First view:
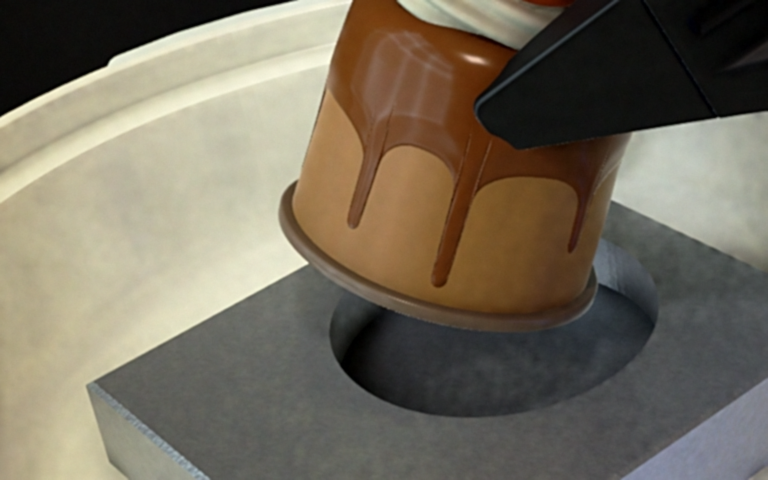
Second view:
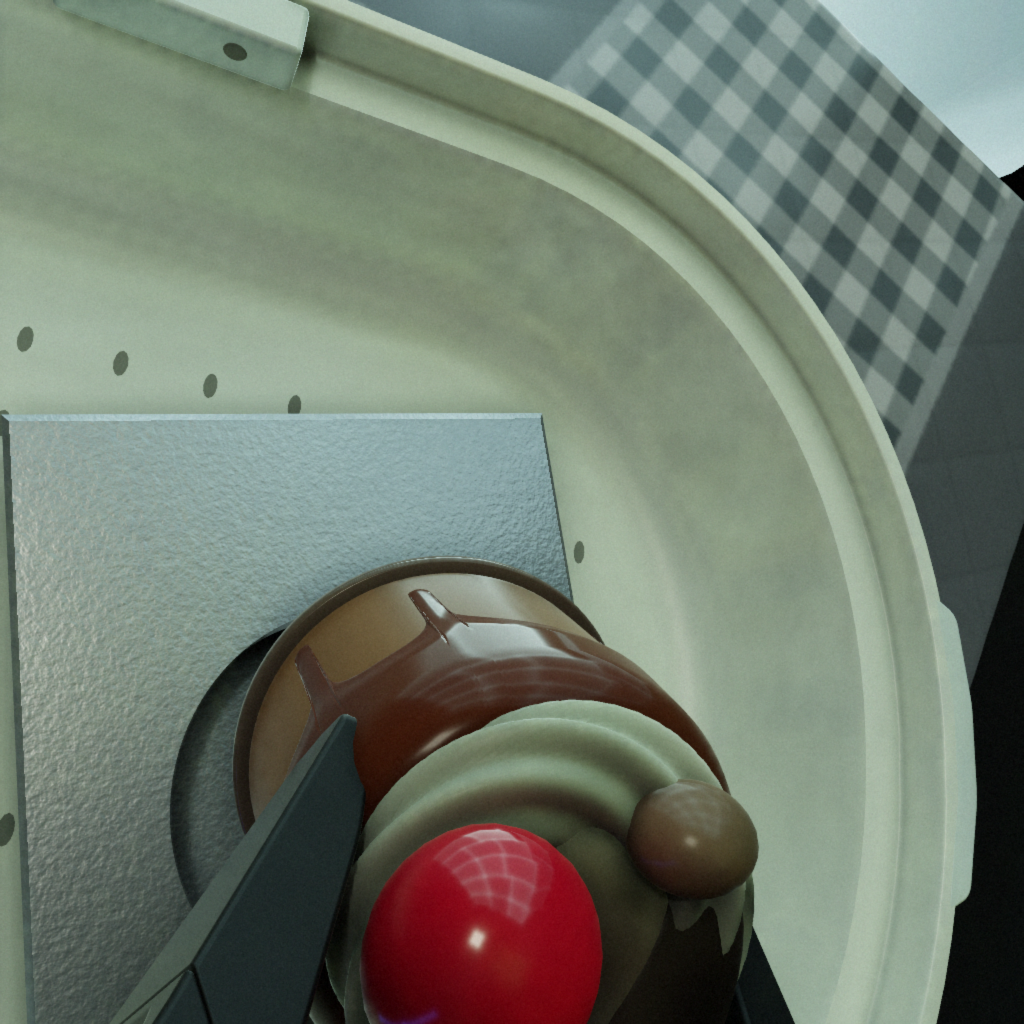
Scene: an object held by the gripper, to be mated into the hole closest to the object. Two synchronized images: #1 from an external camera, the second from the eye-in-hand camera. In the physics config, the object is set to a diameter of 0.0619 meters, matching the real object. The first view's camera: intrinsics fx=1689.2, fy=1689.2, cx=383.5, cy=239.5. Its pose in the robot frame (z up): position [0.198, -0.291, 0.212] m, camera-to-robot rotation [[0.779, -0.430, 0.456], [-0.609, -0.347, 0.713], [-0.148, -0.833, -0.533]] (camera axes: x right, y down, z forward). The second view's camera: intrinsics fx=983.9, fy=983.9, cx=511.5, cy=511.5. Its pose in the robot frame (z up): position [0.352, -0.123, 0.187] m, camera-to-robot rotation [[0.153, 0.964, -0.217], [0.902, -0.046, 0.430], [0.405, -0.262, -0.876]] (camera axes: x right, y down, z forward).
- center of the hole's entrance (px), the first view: (492, 312)
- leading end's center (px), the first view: (435, 252)
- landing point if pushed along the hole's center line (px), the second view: (409, 751)
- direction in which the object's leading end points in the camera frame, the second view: [-0.31, -0.13, 0.94]
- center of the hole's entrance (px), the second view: (373, 794)

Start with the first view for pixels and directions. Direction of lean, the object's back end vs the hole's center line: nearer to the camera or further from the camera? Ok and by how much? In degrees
6.7° further

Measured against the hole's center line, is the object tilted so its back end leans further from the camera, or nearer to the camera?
further

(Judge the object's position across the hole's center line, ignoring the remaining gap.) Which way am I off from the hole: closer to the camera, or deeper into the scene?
Deeper into the scene.

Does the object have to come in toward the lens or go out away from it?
in
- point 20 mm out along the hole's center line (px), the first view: (479, 225)

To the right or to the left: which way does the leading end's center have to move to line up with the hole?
right
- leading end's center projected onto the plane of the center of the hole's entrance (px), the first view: (445, 312)

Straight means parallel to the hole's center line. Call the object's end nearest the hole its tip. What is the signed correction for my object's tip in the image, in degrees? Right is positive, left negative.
22.5°
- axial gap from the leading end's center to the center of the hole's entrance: 14.1 mm
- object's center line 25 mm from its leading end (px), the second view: (481, 813)
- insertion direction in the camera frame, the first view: [0.15, 0.83, 0.53]
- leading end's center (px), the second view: (437, 747)
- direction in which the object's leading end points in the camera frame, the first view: [-0.24, 0.88, 0.41]
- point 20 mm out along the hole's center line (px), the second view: (411, 793)

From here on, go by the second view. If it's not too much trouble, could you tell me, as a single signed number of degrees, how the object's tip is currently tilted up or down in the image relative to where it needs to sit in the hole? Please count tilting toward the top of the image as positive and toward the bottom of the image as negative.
+22.5°

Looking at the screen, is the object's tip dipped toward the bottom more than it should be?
No
